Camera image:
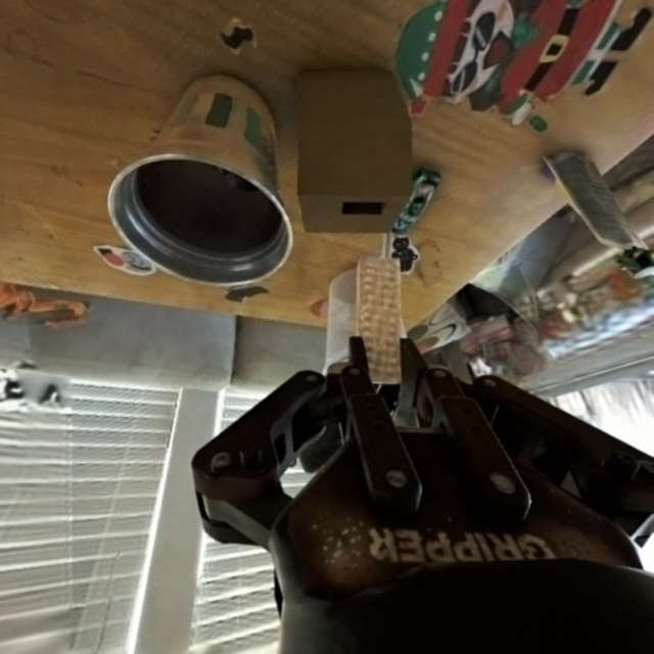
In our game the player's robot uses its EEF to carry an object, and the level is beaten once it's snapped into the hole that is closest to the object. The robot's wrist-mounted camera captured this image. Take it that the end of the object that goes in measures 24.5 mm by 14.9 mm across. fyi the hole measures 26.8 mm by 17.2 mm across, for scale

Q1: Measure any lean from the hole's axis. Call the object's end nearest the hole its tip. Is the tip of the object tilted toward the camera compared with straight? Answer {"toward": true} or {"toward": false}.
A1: {"toward": false}

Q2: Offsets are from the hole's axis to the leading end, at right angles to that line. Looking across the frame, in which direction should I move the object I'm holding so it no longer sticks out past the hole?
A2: To the left.

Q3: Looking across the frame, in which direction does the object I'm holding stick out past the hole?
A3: To the right.

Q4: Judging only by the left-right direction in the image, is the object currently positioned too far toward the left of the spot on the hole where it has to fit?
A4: No
